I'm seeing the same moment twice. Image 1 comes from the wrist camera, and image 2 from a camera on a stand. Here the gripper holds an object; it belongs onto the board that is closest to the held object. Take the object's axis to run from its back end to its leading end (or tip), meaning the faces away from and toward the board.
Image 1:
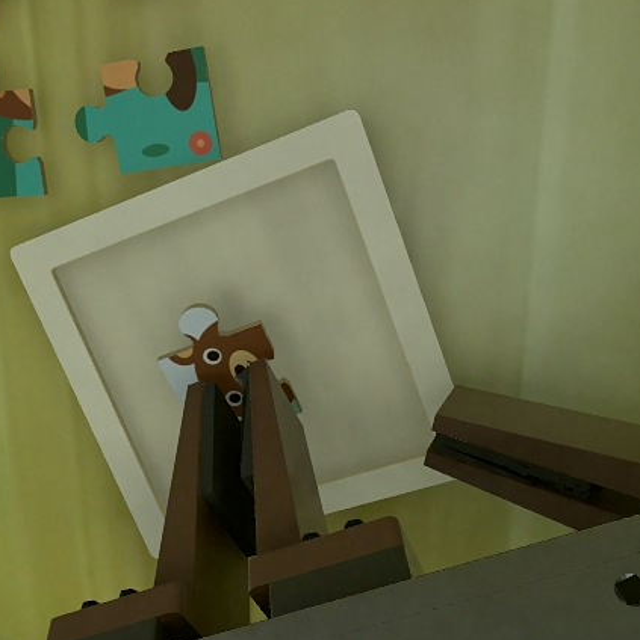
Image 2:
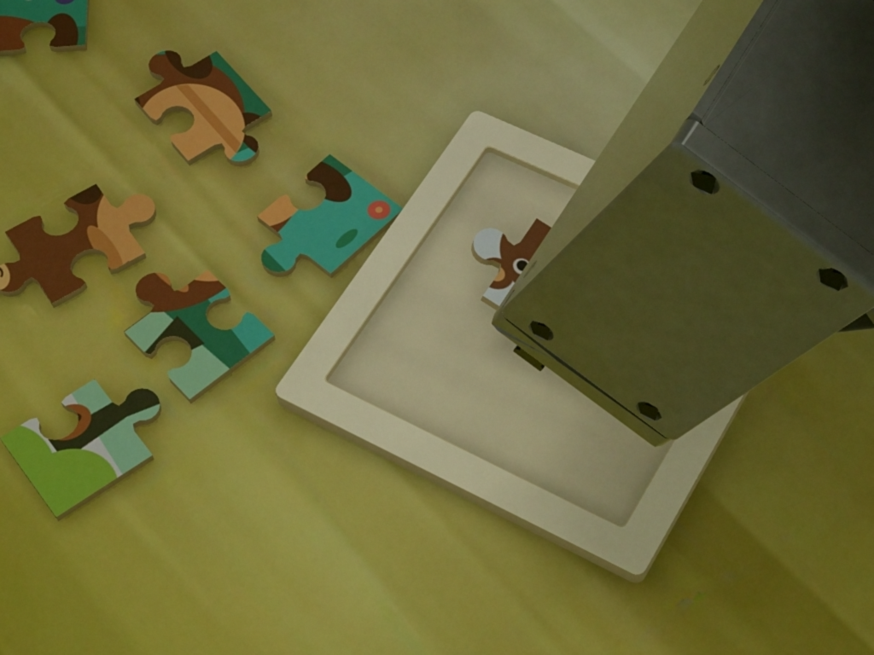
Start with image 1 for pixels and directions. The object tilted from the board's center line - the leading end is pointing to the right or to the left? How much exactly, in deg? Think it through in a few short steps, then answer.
Leading end at (231, 382)
10 mm back along its center line: (229, 403)
If it were straight, that would be at (223, 395)
The difference has a component of 5.9 px to the right
At about 3.85 px/mm, that's 5.9 / 3.85 = 1.5 mm
Its back end leans asin(1.5 / 10) = 9° that way, so its leading end points to the left
Answer: left, 9 degrees

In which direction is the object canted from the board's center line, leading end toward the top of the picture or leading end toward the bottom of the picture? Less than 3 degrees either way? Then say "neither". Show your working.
Leading end at (231, 382)
10 mm back along its center line: (229, 403)
If it were straight, that would be at (223, 395)
The difference has a component of 7.5 px toward the bottom of the picture
At about 3.67 px/mm, that's 7.5 / 3.67 = 2.0 mm
Its back end leans asin(2.0 / 10) = 12° that way, so its leading end points toward the top of the picture
Answer: up

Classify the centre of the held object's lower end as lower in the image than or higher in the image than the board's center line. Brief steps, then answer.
Leading end at (231, 382), board at (244, 357)
Gap along the axis ≈ 19.4 mm
Pushed straight on, it lands at (245, 360)
Its miss has a component of 2.8 px toward the bottom of the picture
Scale that way ≈ 3.23 px/mm
Offset = 2.8 / 3.23 = 0.9 mm
Answer: lower
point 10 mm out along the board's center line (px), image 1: (237, 368)
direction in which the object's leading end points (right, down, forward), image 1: [0.00, -0.46, 0.89]
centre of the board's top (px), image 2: (550, 328)
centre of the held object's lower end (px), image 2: (555, 290)
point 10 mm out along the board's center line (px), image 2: (551, 308)
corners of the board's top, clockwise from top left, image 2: (487, 149), (771, 273), (623, 533), (323, 385)
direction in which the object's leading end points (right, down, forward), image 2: [-0.21, 0.46, 0.86]
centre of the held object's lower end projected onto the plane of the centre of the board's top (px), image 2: (553, 330)

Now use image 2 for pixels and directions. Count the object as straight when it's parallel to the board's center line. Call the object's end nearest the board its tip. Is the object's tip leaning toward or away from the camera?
It's leaning away from the camera.

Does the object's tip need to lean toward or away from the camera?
It needs to lean toward the camera.

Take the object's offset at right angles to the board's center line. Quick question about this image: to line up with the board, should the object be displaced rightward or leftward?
It should be displaced leftward.

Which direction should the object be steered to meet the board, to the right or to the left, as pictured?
It should be steered to the left.
